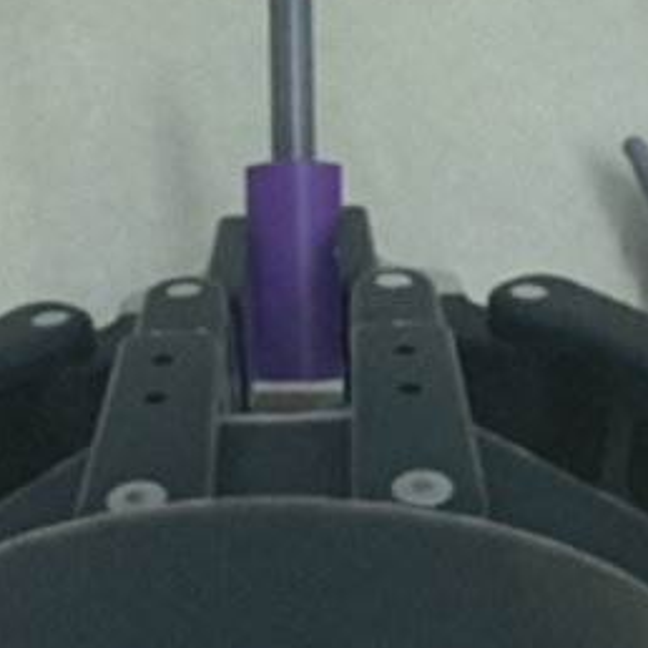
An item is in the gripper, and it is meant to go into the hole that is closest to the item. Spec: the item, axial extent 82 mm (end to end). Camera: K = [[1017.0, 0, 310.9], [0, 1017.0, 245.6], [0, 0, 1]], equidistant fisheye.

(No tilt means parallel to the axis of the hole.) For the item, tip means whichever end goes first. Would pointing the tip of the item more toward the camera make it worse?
Yes
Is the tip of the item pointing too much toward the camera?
Yes
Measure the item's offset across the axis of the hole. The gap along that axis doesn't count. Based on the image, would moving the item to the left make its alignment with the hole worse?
Yes
